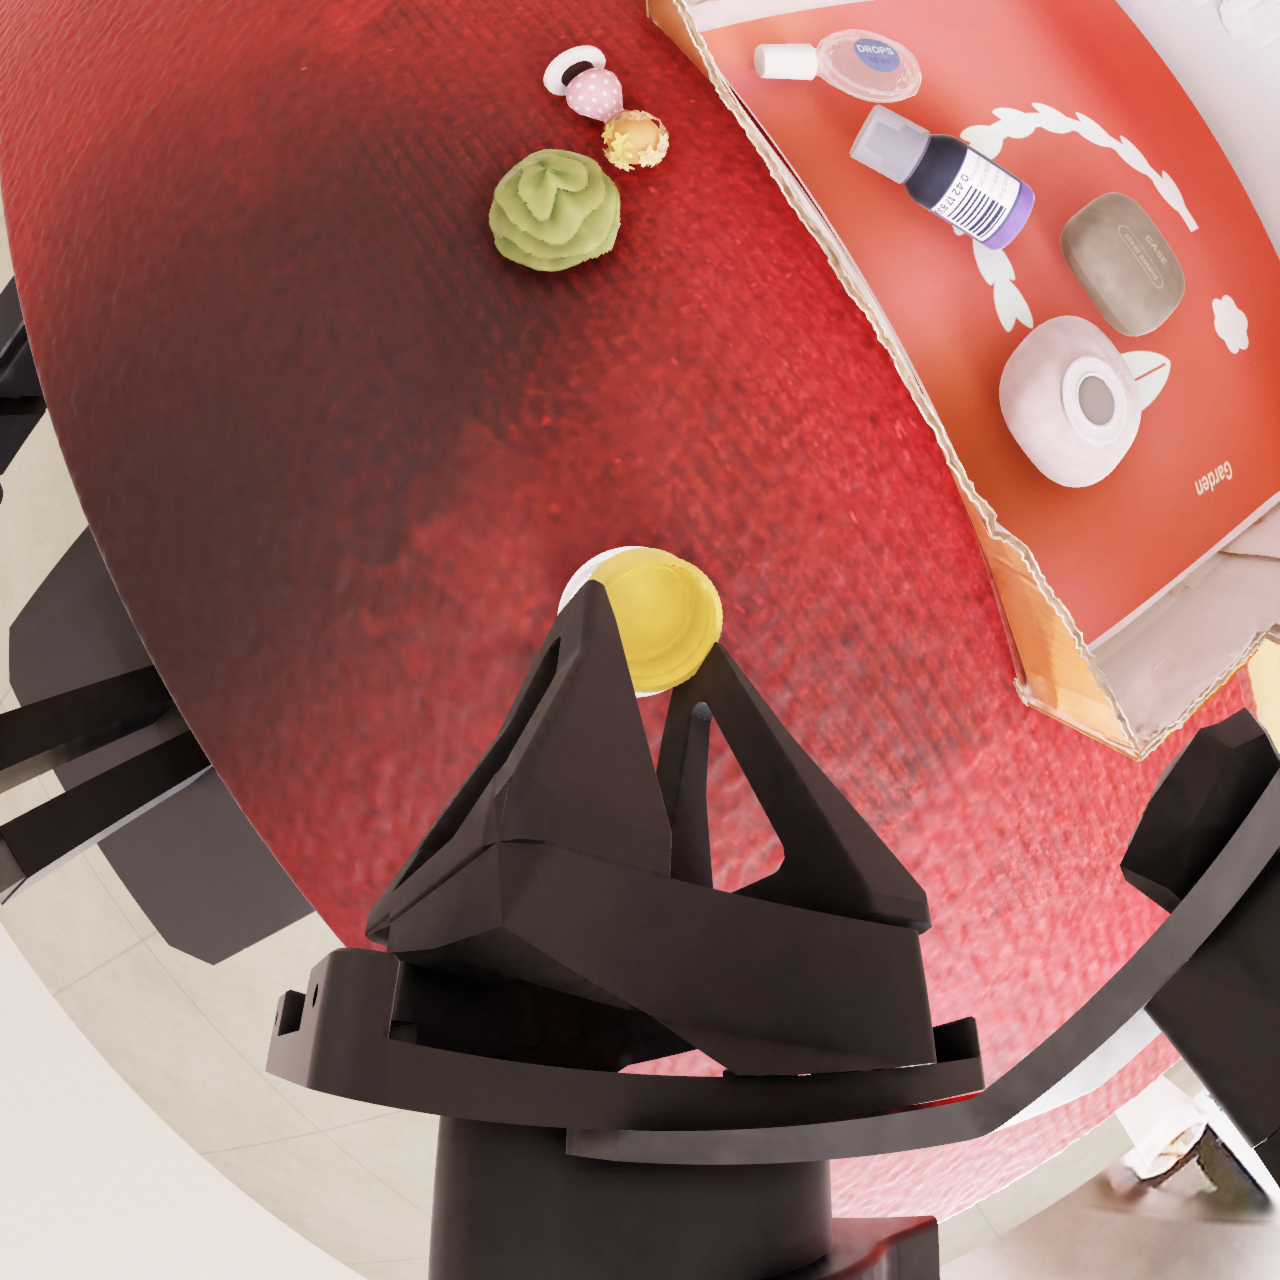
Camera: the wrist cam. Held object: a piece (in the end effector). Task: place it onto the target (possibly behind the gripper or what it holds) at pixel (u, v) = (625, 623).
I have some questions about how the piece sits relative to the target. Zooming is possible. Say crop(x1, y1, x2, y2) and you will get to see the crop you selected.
crop(520, 470, 800, 750)
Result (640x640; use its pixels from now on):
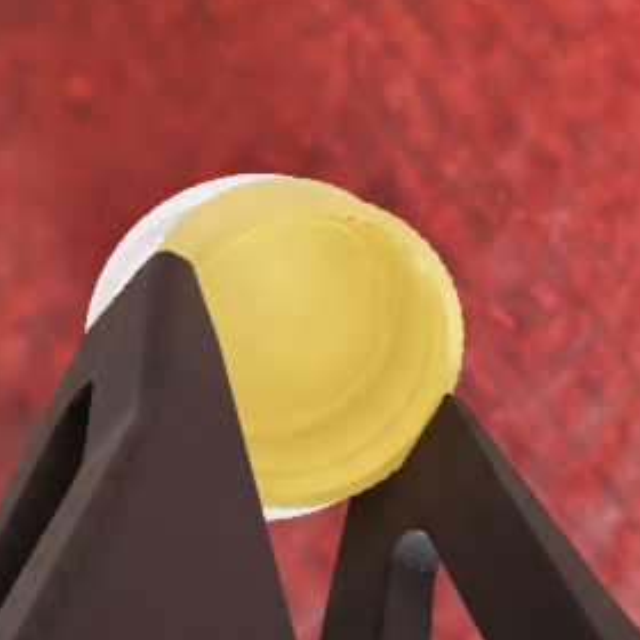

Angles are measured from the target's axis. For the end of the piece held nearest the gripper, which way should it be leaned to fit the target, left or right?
left

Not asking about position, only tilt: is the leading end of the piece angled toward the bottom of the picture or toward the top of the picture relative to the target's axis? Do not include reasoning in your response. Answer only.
Up

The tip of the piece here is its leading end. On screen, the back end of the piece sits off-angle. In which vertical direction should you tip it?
Up

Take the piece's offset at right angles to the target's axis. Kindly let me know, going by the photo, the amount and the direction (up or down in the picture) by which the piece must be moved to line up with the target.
Down, 5.5 mm

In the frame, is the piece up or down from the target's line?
It's up from the line in the frame.

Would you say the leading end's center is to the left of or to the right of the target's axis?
Right

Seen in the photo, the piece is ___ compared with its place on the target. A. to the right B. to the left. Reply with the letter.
A

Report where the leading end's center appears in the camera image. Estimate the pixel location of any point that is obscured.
(273, 314)

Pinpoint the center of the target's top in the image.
(241, 351)

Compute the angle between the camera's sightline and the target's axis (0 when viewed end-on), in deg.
7.1 degrees

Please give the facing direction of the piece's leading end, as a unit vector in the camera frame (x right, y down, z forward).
[-0.26, -0.37, 0.89]

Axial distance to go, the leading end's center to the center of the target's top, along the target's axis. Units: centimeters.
Can't tell exactly when looking along the axis: about 0.10 to 1.90 cm. A side view would settle it.

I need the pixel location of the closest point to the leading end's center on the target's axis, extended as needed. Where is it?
(243, 368)

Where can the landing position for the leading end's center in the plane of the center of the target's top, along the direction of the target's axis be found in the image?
(269, 303)

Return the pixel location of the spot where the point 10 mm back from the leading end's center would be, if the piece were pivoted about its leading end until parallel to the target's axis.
(276, 325)
